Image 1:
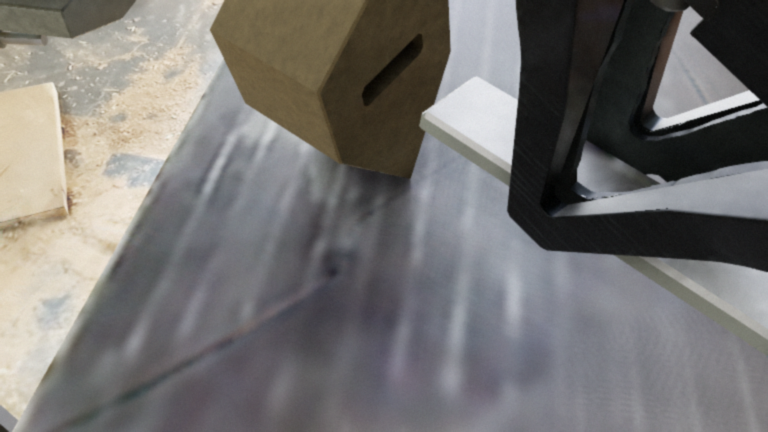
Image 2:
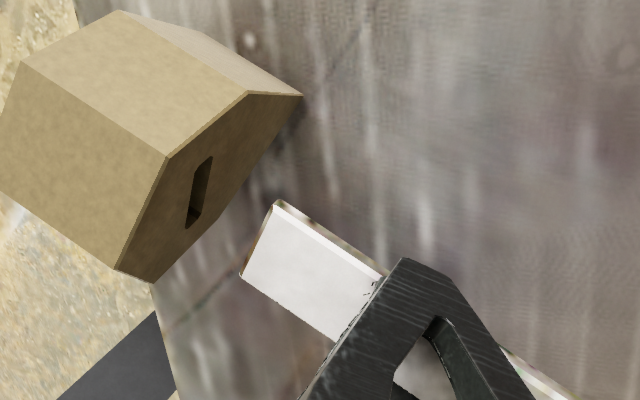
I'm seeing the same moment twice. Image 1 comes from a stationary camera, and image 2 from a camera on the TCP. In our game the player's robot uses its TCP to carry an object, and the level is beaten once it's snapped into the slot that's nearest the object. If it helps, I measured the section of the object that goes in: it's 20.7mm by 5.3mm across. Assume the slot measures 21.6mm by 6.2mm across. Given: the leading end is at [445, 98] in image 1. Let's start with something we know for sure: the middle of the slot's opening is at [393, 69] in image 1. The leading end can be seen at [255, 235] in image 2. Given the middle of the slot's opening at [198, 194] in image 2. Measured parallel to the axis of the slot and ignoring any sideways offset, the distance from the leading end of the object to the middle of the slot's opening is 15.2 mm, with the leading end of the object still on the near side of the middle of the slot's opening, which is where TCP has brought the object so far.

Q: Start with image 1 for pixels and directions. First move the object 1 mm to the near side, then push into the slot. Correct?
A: No. That move goes the wrong way. Swing the object's back end 5° toward the top of the picture, pivoting on its leading end. Roll it 18° counterclockwise, as seen from its back end. Shift the object 1 mm to the far side. Then push it straight in.
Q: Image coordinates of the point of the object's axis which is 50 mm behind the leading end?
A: [648, 233]
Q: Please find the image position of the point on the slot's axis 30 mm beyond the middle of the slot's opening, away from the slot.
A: [503, 128]
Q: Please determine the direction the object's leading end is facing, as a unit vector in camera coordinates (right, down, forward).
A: [-0.72, -0.58, 0.38]
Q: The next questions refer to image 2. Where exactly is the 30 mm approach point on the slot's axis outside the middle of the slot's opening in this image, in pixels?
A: [315, 272]
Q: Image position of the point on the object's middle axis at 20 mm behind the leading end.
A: [335, 288]
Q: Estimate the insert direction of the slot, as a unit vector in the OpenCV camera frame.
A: [-0.83, -0.53, 0.14]
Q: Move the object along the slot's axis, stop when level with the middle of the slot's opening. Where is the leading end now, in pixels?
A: [196, 196]
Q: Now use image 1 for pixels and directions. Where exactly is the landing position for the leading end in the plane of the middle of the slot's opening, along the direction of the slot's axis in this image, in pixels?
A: [392, 69]
